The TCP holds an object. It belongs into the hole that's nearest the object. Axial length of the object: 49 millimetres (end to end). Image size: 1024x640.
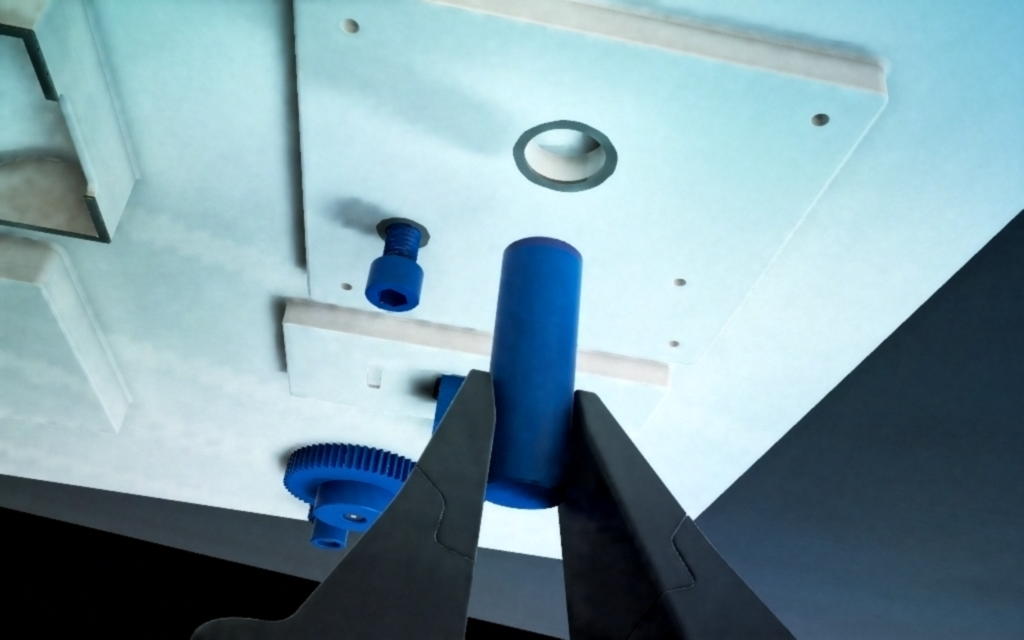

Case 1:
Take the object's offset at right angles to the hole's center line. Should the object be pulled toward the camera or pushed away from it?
pulled

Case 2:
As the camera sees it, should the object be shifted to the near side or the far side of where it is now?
the near side

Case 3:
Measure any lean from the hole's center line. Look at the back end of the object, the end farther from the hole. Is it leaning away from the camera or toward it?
Away

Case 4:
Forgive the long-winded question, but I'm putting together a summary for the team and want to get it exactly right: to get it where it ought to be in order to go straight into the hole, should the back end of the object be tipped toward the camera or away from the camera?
Toward

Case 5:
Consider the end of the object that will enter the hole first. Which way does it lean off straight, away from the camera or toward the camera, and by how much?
Toward the camera, 3°

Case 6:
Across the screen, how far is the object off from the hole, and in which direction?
2.4 mm to the left
